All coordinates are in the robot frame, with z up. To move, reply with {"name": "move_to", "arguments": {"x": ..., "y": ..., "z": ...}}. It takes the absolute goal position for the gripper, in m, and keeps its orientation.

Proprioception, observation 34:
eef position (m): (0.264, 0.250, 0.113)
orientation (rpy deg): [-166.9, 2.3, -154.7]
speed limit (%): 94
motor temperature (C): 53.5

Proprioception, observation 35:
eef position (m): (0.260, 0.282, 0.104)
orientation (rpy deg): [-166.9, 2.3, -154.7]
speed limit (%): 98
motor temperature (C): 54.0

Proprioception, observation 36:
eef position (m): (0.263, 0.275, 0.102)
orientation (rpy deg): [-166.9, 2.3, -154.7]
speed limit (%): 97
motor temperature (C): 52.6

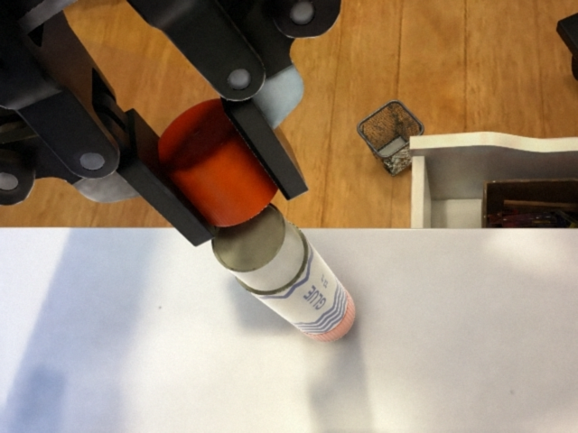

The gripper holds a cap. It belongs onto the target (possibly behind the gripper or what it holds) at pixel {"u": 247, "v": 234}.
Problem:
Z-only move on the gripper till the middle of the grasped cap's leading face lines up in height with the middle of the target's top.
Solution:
{"name": "move_to", "arguments": {"x": 0.263, "y": 0.275, "z": 0.095}}
